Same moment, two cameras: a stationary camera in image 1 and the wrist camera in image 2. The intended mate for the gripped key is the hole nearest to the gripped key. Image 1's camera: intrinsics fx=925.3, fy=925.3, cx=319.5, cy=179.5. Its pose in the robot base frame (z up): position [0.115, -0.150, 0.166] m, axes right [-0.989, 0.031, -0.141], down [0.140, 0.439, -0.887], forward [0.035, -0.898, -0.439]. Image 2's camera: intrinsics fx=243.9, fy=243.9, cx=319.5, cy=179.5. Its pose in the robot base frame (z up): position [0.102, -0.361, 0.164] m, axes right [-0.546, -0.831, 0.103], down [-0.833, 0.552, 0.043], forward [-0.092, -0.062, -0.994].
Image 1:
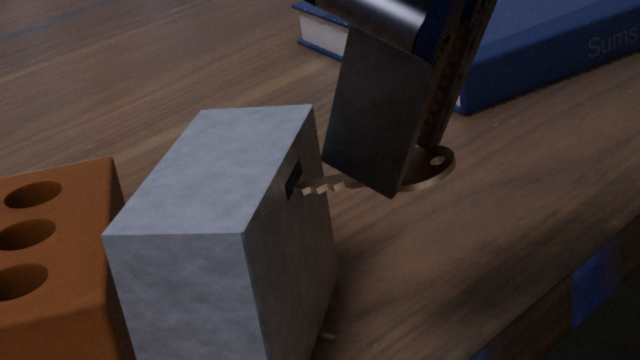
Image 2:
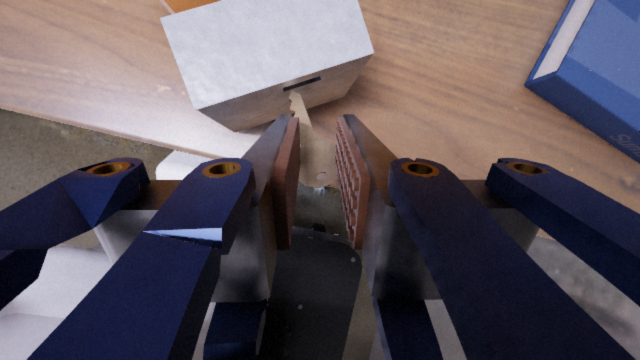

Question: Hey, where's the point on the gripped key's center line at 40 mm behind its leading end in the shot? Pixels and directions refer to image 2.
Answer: x=320, y=174

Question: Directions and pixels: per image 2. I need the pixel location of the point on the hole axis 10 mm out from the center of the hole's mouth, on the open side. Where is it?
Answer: x=310, y=105

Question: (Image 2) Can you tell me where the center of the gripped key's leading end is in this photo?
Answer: x=292, y=91

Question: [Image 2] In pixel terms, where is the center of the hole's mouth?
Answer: x=302, y=83

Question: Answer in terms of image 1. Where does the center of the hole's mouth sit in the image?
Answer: x=293, y=178

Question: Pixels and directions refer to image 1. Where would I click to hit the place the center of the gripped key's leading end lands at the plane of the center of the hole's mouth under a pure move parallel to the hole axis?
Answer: x=289, y=189

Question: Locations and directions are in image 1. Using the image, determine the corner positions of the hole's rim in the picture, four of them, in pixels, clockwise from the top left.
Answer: x=299, y=156, x=302, y=172, x=287, y=203, x=284, y=185

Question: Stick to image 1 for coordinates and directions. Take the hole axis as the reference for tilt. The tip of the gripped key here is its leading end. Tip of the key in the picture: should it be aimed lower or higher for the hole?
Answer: higher

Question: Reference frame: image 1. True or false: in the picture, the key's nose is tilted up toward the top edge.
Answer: False

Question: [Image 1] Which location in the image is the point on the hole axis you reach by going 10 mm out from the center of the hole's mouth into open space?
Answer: x=328, y=177

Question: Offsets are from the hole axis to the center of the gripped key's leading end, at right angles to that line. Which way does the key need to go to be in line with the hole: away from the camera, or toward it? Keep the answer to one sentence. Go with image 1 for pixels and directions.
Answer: It needs to go away from the camera.

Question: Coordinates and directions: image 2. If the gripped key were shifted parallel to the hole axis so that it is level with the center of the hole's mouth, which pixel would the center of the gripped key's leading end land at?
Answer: x=291, y=87

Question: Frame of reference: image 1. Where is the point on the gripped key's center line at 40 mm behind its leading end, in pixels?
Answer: x=434, y=164

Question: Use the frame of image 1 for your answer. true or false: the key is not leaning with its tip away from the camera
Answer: false

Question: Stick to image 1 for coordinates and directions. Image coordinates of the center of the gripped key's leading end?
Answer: x=294, y=189
